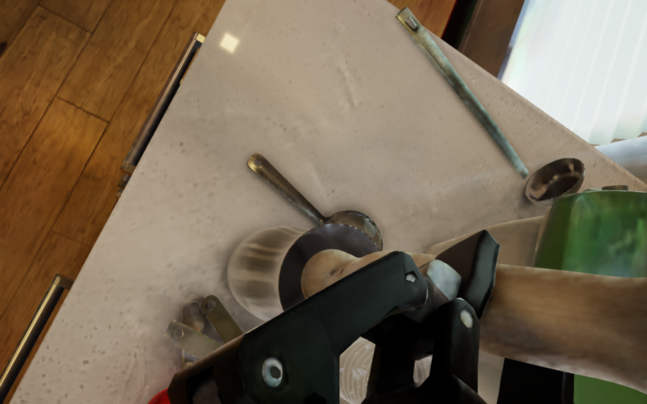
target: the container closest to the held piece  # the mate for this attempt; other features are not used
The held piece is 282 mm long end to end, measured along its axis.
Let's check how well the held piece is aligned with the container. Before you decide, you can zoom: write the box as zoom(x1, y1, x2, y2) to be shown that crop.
zoom(180, 180, 400, 400)
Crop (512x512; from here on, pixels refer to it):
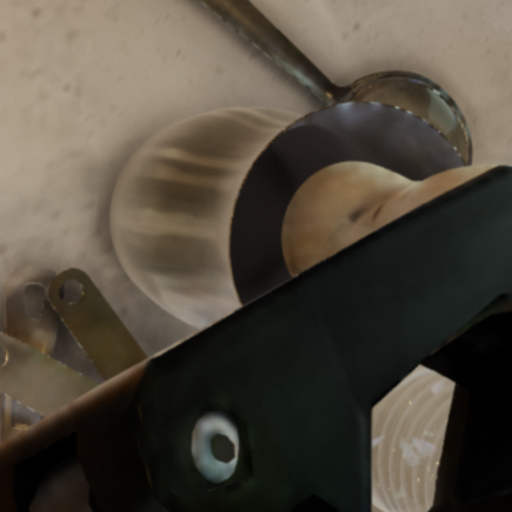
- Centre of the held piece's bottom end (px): (351, 235)
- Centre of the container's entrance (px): (362, 239)
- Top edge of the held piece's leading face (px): (362, 163)
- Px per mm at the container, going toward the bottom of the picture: 3.5
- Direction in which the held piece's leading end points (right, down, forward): [-0.29, 0.09, 0.95]
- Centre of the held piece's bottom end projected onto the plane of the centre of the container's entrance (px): (347, 235)
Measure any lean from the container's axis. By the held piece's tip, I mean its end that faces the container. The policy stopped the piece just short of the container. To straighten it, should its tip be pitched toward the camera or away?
Its tip should be pitched toward the camera.
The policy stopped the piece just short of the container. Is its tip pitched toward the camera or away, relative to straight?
Its tip is pitched away from the camera.
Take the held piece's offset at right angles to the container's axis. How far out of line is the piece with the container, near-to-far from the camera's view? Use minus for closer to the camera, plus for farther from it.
-4.9 mm
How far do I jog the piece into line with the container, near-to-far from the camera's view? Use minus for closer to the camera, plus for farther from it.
+4.9 mm
